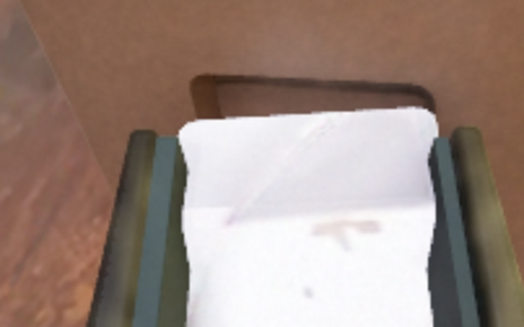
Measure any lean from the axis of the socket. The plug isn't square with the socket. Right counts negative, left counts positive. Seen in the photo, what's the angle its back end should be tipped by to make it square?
14°
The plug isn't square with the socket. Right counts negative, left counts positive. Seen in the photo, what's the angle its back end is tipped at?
-14°
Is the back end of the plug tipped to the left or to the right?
right
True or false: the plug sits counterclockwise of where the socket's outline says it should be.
False.
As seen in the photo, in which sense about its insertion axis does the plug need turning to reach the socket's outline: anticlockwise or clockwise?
anticlockwise
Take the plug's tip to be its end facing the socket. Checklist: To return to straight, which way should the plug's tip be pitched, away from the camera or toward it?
The tip should be pitched 3° toward the camera.
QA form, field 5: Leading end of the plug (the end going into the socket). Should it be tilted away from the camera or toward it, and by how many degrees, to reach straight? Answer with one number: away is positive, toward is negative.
-3°
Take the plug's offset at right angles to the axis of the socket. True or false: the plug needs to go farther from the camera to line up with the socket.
True
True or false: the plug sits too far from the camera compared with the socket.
False
